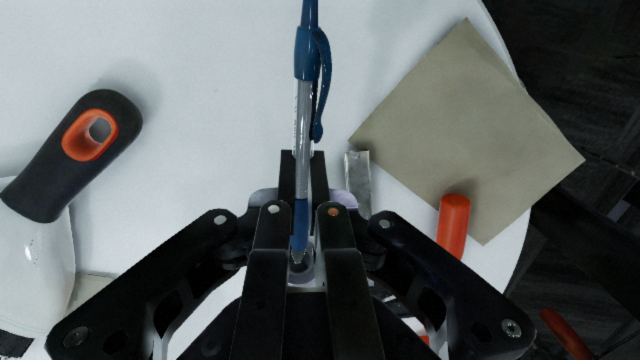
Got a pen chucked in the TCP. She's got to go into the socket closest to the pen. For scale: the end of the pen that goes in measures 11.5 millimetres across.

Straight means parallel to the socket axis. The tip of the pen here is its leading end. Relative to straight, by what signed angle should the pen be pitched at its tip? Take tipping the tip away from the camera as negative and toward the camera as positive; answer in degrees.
-14°
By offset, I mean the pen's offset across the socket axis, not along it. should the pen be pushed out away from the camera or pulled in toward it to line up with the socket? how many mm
pushed out away from the camera, 8 mm
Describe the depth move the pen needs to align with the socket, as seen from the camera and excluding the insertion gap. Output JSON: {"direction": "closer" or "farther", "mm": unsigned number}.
{"direction": "farther", "mm": 8}
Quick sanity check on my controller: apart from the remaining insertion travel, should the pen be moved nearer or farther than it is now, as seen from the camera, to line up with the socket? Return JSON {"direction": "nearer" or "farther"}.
{"direction": "farther"}
